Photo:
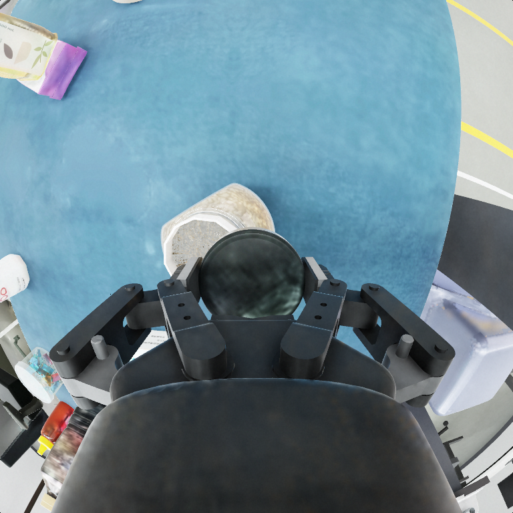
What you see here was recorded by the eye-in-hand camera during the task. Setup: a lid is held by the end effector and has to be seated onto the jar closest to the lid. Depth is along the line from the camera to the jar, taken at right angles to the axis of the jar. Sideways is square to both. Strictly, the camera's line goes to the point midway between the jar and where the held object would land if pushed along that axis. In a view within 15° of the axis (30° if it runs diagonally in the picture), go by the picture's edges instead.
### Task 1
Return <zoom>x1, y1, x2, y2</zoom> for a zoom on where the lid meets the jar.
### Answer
<zoom>100, 140, 370, 410</zoom>
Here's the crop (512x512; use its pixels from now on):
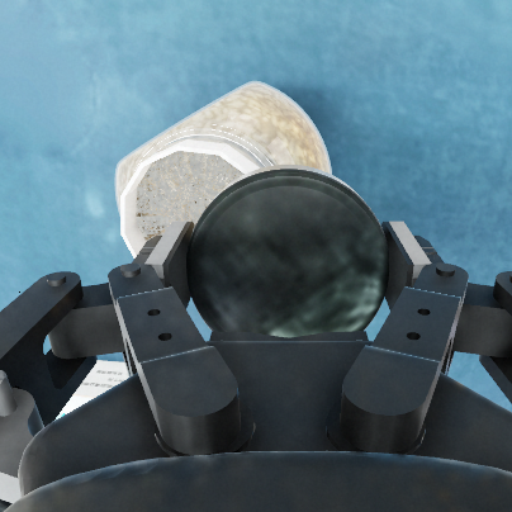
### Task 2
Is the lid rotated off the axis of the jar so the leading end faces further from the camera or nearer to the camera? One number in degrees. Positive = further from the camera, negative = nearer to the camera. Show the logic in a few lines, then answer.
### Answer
If it were straight, the lid would be seen about 25° from end-on
It's seen about 17° from end-on
Its tail end leans 25 - 17 = 8° nearer to the camera, so its leading end points further from the camera
Answer: +8
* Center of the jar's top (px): (193, 226)
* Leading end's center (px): (287, 259)
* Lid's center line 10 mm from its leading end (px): (288, 268)
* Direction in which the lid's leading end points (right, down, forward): [-0.02, -0.22, 0.98]
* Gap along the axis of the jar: 6.2 mm
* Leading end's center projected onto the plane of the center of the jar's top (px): (288, 251)
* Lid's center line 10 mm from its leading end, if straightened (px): (285, 272)
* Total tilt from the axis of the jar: 9 deg
